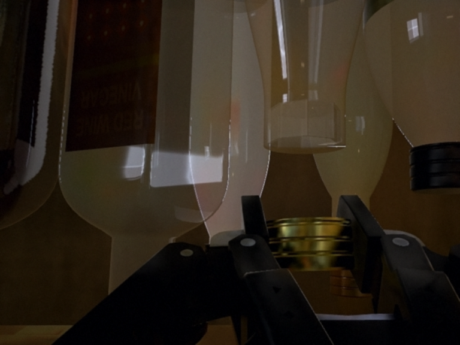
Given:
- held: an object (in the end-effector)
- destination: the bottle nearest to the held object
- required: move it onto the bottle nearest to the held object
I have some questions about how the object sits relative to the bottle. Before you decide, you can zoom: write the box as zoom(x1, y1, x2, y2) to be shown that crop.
zoom(230, 90, 440, 300)
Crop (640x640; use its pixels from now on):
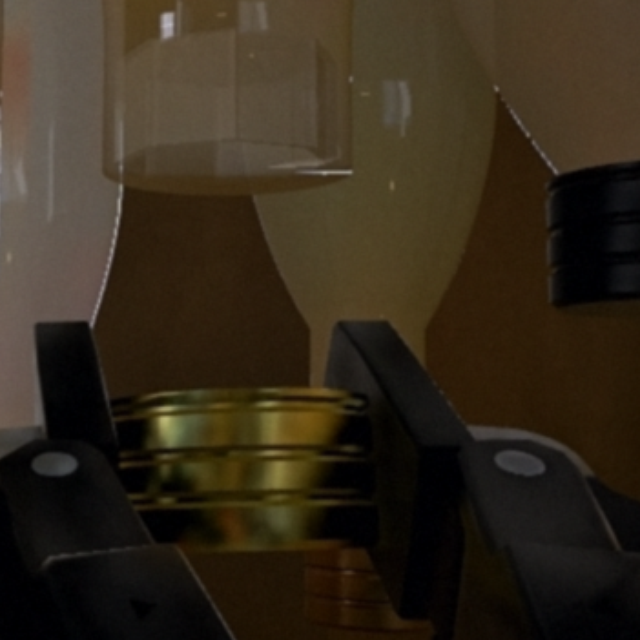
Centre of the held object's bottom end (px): [225, 402]
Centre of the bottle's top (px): [225, 172]
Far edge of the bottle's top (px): [225, 195]
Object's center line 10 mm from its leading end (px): [230, 484]
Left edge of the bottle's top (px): [101, 173]
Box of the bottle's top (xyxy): [101, 144, 352, 195]
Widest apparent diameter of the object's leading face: 282 px
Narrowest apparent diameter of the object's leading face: 28 px
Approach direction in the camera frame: [0.03, -0.99, 0.14]
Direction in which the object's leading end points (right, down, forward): [-0.02, -0.98, 0.22]
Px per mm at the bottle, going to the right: 7.8
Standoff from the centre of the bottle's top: 30.1 mm
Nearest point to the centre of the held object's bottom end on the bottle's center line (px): [224, 403]
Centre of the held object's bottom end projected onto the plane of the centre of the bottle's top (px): [226, 164]

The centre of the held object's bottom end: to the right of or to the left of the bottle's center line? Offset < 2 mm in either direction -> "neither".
neither

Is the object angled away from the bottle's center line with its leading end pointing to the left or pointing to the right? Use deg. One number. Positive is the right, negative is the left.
-4

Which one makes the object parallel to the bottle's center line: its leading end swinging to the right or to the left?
Right

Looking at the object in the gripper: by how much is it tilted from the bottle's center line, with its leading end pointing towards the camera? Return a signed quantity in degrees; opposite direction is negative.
-4

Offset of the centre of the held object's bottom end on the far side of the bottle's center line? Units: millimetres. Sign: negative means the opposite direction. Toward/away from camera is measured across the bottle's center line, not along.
-4.9
